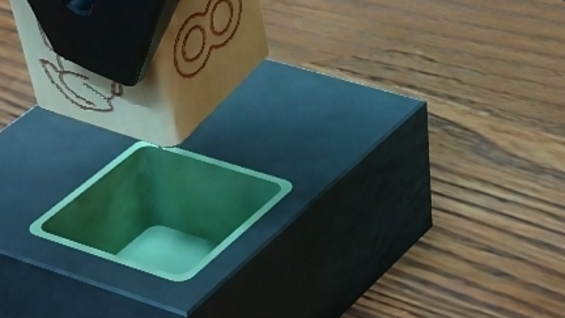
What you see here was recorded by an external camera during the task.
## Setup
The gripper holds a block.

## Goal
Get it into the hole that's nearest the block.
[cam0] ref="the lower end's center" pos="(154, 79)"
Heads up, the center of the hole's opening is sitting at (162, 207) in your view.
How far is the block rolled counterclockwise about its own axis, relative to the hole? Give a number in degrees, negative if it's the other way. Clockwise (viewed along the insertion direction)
-0.5

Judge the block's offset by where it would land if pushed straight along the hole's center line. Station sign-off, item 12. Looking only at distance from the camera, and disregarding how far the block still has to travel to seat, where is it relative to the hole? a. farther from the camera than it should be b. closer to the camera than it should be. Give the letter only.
b

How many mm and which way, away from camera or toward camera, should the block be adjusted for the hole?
2.4 mm away from the camera.

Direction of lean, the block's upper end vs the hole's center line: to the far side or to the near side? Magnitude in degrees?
near side, 6.6°

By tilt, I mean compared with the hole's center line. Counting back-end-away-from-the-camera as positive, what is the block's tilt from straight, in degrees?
-6.6 degrees

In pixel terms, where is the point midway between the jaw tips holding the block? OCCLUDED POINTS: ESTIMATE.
(164, 7)

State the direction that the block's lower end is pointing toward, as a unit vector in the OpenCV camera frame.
[0.11, 0.77, 0.63]

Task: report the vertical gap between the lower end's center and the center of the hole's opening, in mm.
27.6 mm

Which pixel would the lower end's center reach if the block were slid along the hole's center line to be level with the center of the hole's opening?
(171, 213)
